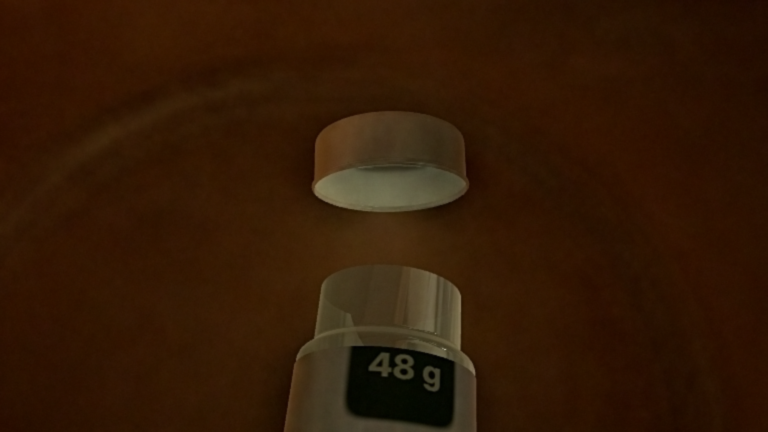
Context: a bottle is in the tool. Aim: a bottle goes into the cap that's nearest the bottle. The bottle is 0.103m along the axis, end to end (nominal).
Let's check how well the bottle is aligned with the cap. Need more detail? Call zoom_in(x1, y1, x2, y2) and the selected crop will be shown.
zoom_in(250, 62, 620, 432)
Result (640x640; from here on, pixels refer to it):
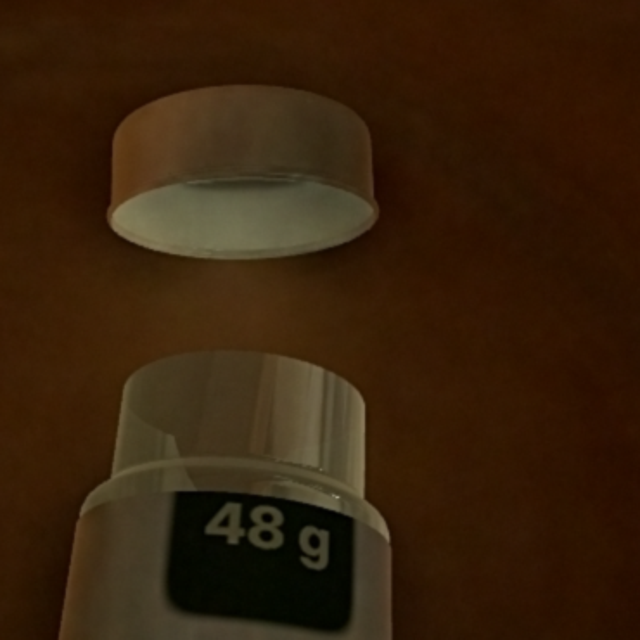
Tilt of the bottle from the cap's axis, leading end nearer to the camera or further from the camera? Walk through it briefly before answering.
If it were straight, the bottle would be seen about 82° from end-on
It's seen about 66° from end-on
Its back end leans 82 - 66 = 16° nearer to the camera, so its leading end points further from the camera
=> Further
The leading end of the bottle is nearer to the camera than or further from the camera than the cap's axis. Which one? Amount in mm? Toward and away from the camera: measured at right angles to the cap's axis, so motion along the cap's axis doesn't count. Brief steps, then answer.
Leading end at [243, 405], cap at [242, 221]
Gap along the axis ≈ 26.8 mm
Pushed straight in, it lands at [240, 232]
Its miss has a component of 11.6 px further from the camera
Scale that way ≈ 2.0 px/mm
Offset = 11.6 / 2.0 = 5.8 mm
=> Further, 5.8 mm
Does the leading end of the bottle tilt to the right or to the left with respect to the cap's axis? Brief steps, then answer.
Leading end at [243, 405]
30 mm back along its center line: [227, 611]
If it were straight, that would be at [247, 618]
The difference has a component of 18.9 px to the left
At about 7.28 px/mm, that's 18.9 / 7.28 = 2.6 mm
Its back end leans asin(2.6 / 30) = 5° that way, so its leading end points to the right
=> Right
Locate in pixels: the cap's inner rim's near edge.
[242, 174]
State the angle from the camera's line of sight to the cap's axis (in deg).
72°
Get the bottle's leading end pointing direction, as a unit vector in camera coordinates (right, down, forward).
[0.08, -0.85, 0.52]
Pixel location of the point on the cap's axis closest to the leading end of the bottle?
[245, 399]
